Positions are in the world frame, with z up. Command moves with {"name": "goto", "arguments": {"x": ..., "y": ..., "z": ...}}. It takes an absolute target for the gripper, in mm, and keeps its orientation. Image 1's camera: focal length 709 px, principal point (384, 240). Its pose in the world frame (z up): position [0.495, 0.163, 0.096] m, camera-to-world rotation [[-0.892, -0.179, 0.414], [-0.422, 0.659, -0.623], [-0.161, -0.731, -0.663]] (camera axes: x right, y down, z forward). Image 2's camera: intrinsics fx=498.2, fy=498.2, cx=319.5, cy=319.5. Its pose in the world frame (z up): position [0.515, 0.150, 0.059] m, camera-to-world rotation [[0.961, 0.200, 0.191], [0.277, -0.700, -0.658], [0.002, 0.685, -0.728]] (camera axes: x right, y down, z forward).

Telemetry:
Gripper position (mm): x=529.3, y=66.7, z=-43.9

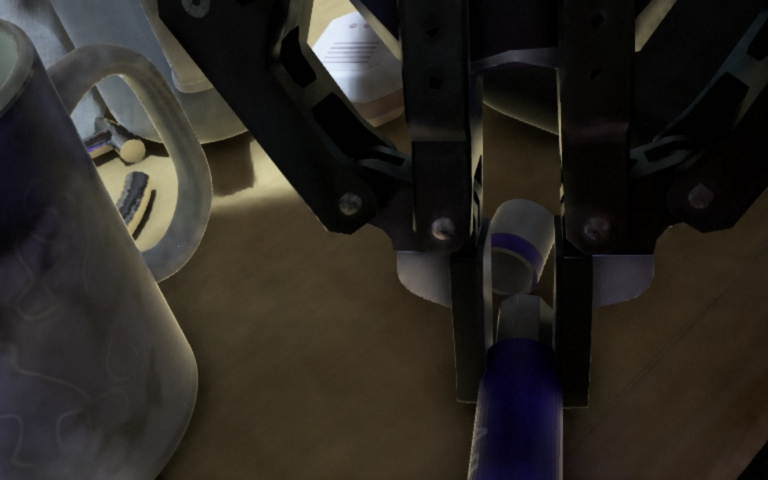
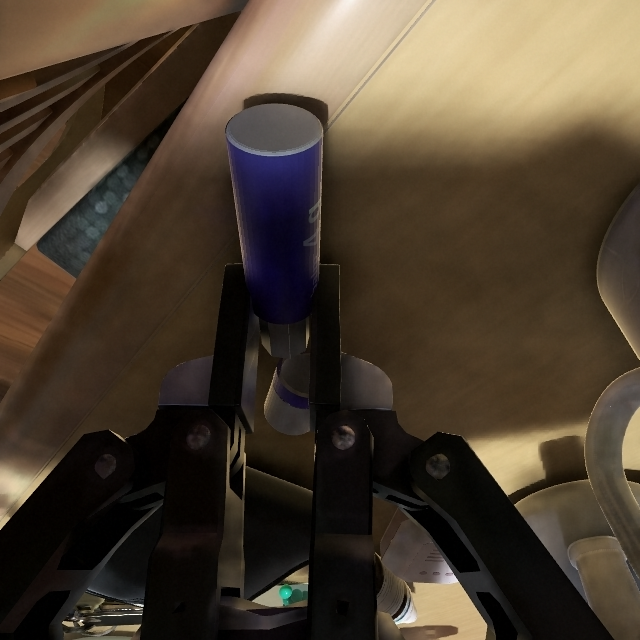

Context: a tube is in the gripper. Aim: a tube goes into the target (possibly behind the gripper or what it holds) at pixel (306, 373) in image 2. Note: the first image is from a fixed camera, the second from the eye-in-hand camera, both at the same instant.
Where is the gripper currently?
x=529.3, y=66.7, z=-43.9
